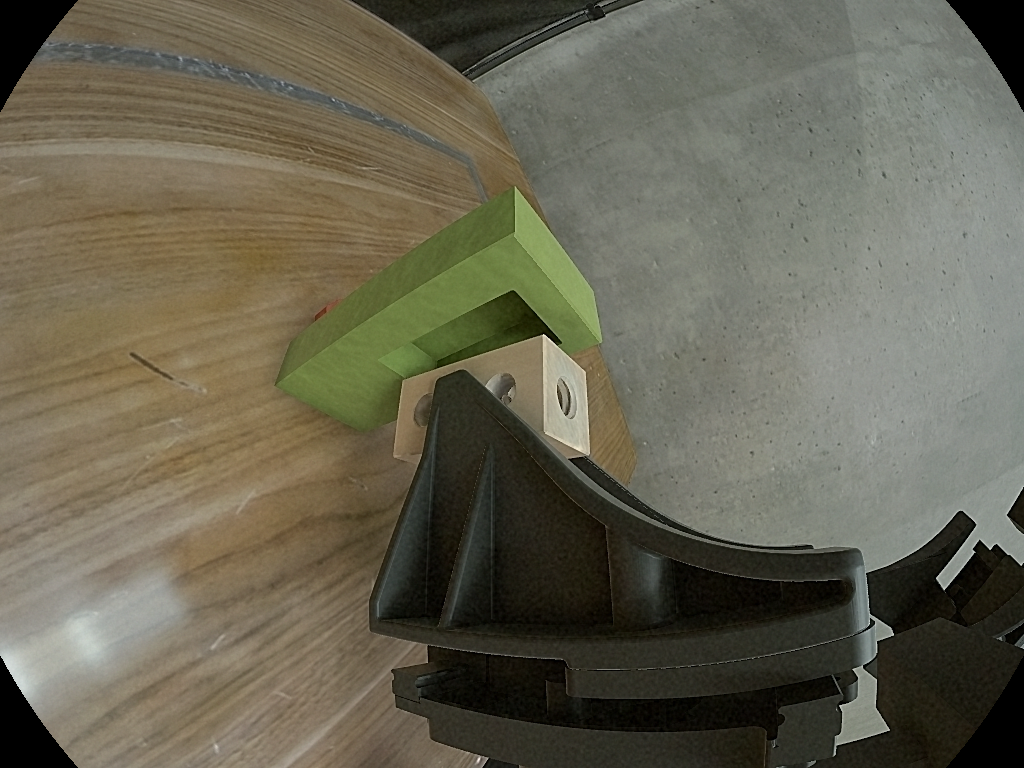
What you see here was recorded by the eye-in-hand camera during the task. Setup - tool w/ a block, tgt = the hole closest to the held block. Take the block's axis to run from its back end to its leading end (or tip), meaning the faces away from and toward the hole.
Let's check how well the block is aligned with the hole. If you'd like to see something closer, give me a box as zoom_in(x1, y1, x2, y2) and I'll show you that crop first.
zoom_in(340, 210, 710, 580)
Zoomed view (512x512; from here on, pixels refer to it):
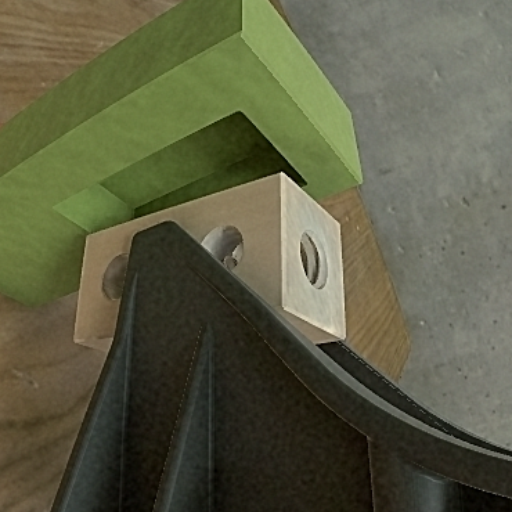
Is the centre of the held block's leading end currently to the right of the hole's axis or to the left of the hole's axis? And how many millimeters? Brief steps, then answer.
Leading end at [207, 228], hole at [173, 195]
Gap along the axis ≈ 7.6 mm
Pushed straight in, it lands at [208, 204]
Its miss has a component of 35.7 px to the right
Scale that way ≈ 3.83 px/mm
Offset = 35.7 / 3.83 = 9.3 mm
So: 9.3 mm right
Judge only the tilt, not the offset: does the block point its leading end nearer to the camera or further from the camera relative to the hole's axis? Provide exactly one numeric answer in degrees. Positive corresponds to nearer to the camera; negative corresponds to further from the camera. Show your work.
Leading end at [207, 228]
10 mm back along its center line: [205, 264]
If it were straight, that would be at [206, 262]
The difference has a component of 3.1 px further from the camera
At about 2.05 px/mm, that's 3.1 / 2.05 = 1.5 mm
Its back end leans asin(1.5 / 10) = 9° that way, so its leading end points nearer to the camera
So: 9
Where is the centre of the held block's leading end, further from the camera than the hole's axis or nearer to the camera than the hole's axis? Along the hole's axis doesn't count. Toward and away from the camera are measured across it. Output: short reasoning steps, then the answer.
Leading end at [207, 228], hole at [173, 195]
Gap along the axis ≈ 7.6 mm
Pushed straight in, it lands at [208, 204]
Its miss has a component of 6.7 px further from the camera
Scale that way ≈ 2.3 px/mm
Offset = 6.7 / 2.3 = 2.9 mm
So: Further
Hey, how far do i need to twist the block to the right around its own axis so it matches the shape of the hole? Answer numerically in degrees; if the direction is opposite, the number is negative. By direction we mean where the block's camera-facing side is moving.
0
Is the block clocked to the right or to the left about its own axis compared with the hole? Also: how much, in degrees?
0°
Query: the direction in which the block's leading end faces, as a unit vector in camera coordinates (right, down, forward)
[0.02, -0.91, 0.41]
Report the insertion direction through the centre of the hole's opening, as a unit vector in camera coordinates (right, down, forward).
[0.00, -0.84, 0.54]
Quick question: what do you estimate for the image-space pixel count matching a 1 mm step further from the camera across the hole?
2.3
